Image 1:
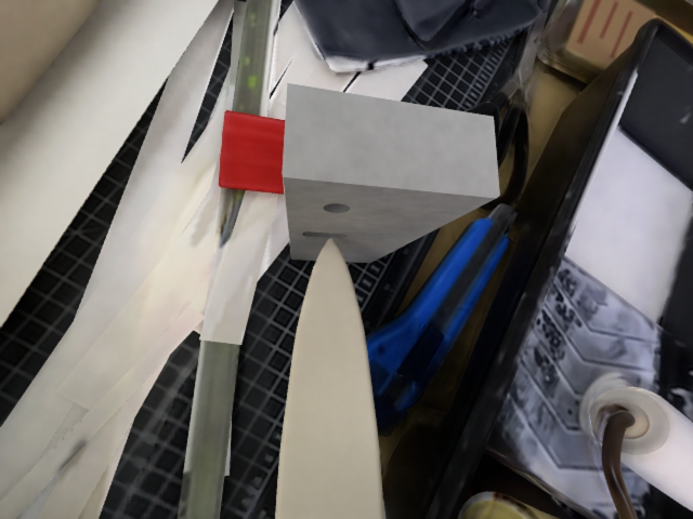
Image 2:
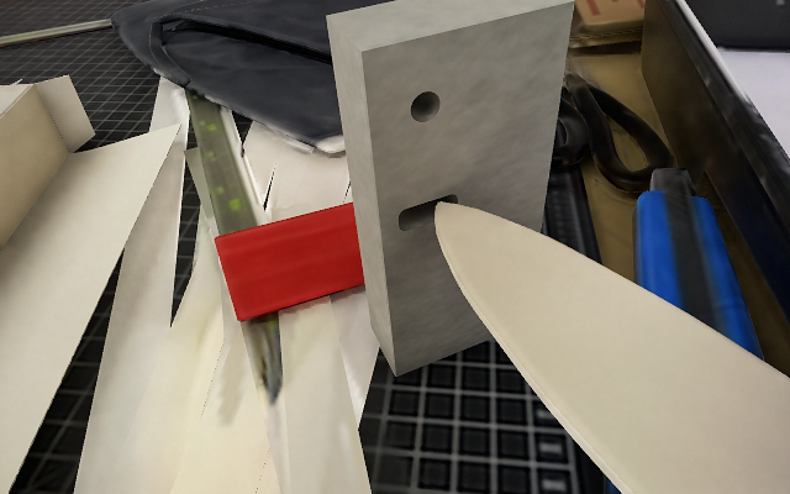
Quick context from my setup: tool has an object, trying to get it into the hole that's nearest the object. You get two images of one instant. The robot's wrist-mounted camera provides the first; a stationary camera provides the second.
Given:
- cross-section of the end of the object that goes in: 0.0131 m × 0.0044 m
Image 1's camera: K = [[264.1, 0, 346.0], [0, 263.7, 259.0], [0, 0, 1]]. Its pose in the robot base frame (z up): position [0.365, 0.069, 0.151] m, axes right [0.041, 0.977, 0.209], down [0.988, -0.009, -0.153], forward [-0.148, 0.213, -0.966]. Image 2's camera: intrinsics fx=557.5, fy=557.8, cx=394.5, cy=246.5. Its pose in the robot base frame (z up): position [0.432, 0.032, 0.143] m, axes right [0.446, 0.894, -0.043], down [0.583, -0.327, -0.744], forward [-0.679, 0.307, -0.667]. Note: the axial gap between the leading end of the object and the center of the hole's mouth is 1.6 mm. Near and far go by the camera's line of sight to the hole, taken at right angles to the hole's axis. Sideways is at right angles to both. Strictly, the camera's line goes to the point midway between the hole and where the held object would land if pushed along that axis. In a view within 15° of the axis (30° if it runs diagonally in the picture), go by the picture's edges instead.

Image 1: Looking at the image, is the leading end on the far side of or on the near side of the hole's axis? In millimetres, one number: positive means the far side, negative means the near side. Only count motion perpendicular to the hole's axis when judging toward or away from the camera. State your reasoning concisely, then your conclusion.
Image 1: leading end at [330, 238], hole at [324, 235]
Image 2: leading end at [439, 208], hole at [428, 212]
Let g be the gap along the axis, d the offset away from image 1's camera, and s the offset to the right in image 1
s ≈ 2.1 mm
In image 1 it looks 1.1 mm out along the axis: 0.97 g + 0.25 d = 1.1
In image 2 it looks 0.6 mm out along the axis: 0.71 g + 0.66 d + 0.25 s = 0.6
Solving: g = 1.5 mm, d = -1.5 mm
Final answer: -1.5

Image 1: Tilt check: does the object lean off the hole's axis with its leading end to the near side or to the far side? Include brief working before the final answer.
If it were straight, the object would be seen about 76° from end-on
It's seen about 63° from end-on
Its back end leans 76 - 63 = 13° to the near side, so its leading end points to the far side
Final answer: far side

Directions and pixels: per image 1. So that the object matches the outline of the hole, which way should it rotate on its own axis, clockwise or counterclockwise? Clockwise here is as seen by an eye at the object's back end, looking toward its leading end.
clockwise

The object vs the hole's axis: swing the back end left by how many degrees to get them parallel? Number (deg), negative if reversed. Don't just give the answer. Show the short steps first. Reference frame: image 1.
Leading end at [330, 238]
50 mm back along its center line: [329, 405]
If it were straight, that would be at [326, 395]
The difference has a component of 2.5 px right
At about 3.46 px/mm, that's 2.5 / 3.46 = 0.7 mm
Its back end leans asin(0.7 / 50) = 1° that way, so its leading end points left
Final answer: 1
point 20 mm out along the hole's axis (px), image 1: [323, 293]
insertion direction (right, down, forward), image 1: [0.02, -0.99, 0.16]
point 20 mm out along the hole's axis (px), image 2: [470, 266]
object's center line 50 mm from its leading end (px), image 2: [575, 324]
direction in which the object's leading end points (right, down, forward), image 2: [-0.36, -0.42, 0.84]
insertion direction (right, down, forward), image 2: [-0.39, -0.60, 0.70]
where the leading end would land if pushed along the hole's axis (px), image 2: [436, 204]
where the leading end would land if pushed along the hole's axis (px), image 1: [331, 234]

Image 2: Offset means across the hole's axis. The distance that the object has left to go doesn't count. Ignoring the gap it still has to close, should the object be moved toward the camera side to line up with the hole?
No
